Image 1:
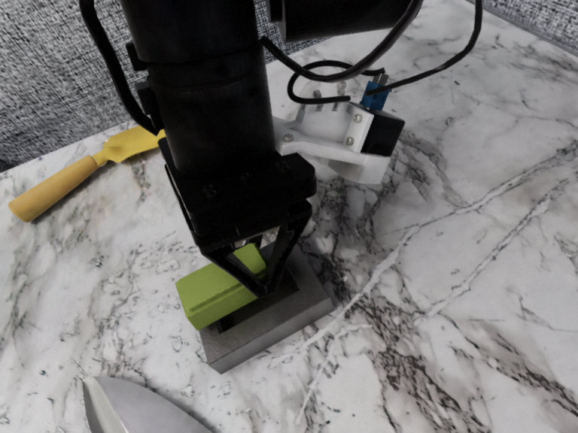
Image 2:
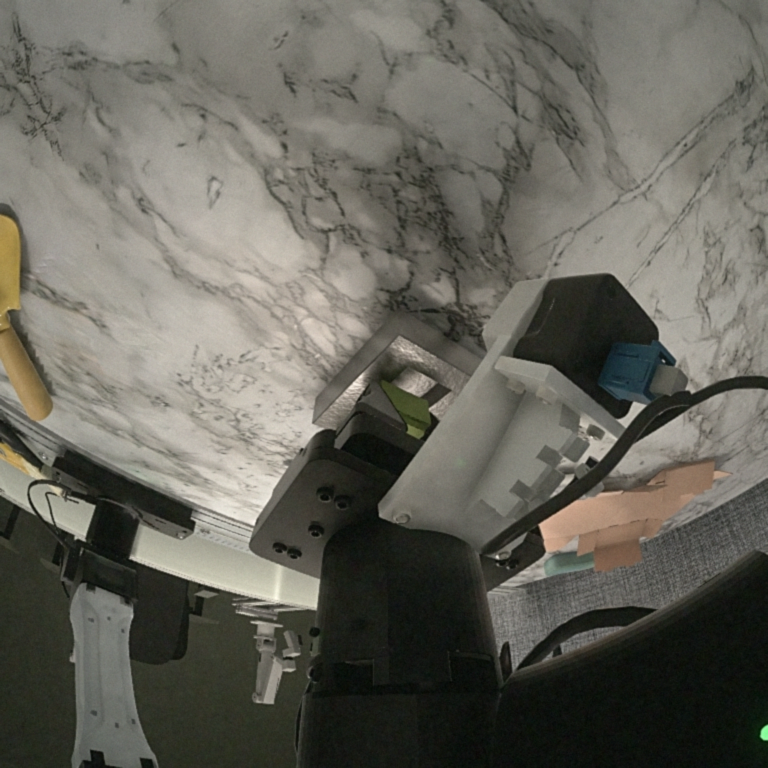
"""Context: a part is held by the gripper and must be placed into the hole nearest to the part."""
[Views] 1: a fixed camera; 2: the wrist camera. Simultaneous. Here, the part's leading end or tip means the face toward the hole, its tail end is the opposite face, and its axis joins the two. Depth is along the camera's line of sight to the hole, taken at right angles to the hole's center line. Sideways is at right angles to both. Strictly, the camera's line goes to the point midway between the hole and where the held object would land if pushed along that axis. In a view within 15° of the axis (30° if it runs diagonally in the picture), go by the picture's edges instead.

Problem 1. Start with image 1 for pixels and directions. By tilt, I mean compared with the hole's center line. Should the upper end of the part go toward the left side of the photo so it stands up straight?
Yes
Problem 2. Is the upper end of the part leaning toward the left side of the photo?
No
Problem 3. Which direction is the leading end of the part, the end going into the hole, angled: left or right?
left
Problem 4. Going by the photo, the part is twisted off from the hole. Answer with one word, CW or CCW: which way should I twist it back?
CW
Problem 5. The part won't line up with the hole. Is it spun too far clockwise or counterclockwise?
It's spun 3° too far counterclockwise.
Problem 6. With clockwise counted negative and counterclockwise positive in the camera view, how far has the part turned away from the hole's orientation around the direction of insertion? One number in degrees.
+3°
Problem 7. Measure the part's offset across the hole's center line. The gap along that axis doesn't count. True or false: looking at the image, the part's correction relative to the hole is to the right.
True
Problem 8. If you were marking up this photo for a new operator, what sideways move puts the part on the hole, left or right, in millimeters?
Right, 11.0 mm
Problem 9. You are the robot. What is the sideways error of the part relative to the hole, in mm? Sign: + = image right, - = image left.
-11.0 mm
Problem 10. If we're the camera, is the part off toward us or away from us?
away from us
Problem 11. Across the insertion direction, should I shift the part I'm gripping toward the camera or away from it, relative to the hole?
I should shift it toward the camera.
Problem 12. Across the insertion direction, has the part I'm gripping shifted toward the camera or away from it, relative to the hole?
It has shifted away from the camera.
